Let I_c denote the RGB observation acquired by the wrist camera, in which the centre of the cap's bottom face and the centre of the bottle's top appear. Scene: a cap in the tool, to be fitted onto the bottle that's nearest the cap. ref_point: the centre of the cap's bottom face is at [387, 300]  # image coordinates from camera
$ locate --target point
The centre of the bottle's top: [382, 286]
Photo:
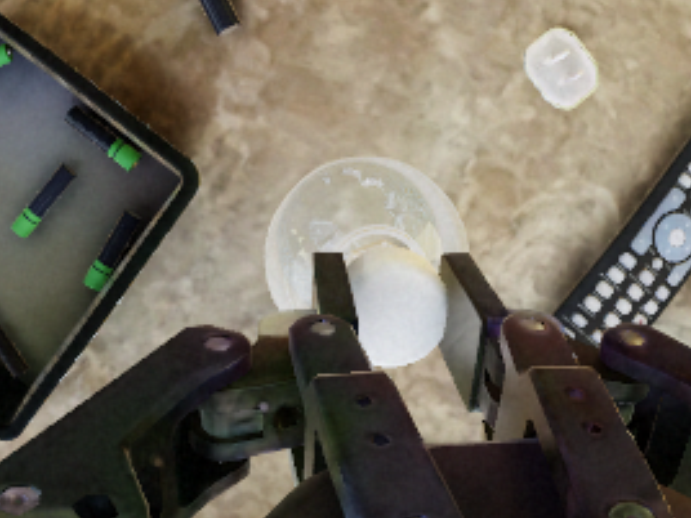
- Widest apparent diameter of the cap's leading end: 112 px
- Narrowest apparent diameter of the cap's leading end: 102 px
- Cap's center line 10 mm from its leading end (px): [394, 316]
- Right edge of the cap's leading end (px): [442, 298]
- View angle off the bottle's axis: 11°
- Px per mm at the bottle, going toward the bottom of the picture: 4.0

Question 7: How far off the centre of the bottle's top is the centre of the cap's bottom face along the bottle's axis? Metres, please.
Unclear when looking along the axis: probably 0.0000 to 0.0090 m. A side view would help.
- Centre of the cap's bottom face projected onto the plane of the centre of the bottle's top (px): [385, 295]

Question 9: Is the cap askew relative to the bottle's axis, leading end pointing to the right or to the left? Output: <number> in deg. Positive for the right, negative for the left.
-4

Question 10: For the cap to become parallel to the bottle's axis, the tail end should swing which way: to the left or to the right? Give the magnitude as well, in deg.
Left, 4°

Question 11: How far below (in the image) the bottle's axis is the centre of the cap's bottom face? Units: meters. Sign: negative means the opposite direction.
0.0023

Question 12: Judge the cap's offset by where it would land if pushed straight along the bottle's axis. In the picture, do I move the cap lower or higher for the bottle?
Move it higher in the picture.

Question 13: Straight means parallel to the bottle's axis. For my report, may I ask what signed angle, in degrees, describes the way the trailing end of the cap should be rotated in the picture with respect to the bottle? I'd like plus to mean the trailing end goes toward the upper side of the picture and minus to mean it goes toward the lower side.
+11°

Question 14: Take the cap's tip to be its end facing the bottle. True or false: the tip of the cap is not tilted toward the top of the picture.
False
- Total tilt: 11°
